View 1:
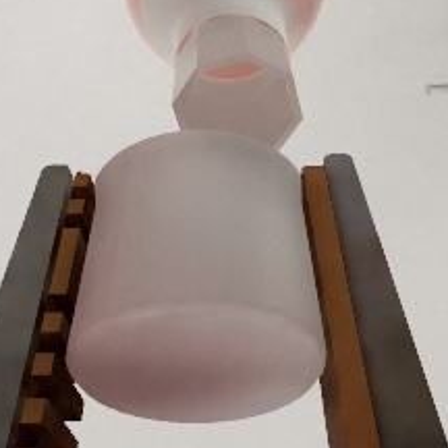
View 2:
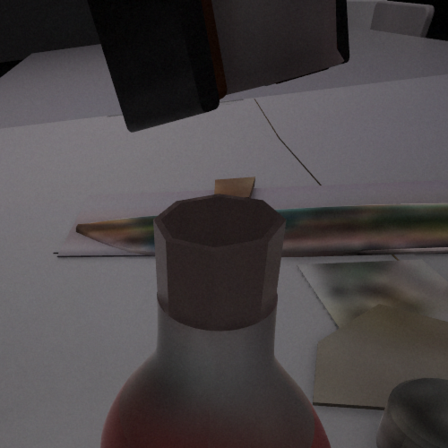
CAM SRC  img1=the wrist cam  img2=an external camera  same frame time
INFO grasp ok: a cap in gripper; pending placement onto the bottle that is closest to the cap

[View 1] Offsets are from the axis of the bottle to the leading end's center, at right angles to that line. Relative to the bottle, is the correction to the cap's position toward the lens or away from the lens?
Toward the lens
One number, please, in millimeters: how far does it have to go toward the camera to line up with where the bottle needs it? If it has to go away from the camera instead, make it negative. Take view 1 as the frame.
+1.4 mm
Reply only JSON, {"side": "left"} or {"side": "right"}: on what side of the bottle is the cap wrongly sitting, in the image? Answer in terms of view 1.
{"side": "left"}
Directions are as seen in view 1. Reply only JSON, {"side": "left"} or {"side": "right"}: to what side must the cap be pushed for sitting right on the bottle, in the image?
{"side": "right"}
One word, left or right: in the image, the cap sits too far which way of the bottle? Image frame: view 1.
left
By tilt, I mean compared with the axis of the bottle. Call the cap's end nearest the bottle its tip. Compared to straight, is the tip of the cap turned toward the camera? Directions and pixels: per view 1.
Yes
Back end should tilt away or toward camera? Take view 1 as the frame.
toward
